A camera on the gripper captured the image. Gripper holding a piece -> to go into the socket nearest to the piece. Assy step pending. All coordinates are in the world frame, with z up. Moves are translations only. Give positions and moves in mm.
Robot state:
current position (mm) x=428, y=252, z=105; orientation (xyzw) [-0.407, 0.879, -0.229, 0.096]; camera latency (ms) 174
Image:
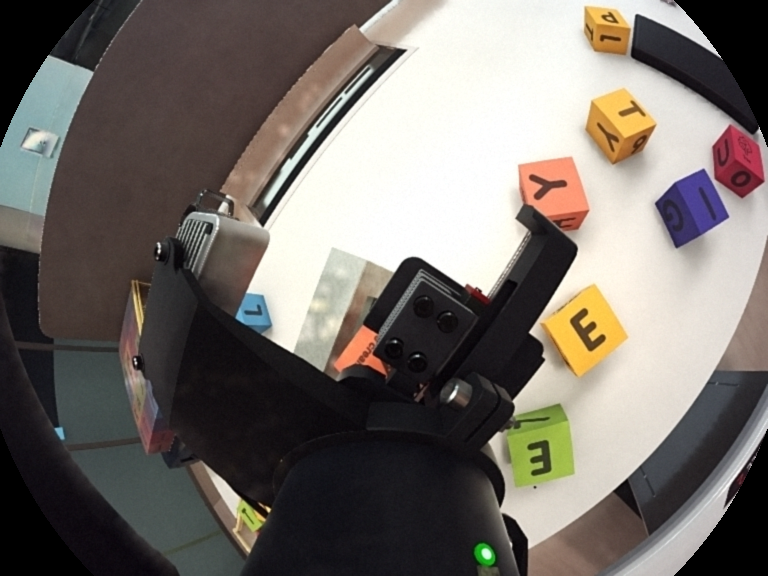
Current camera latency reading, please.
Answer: 174 ms
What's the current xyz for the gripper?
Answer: x=428, y=252, z=105
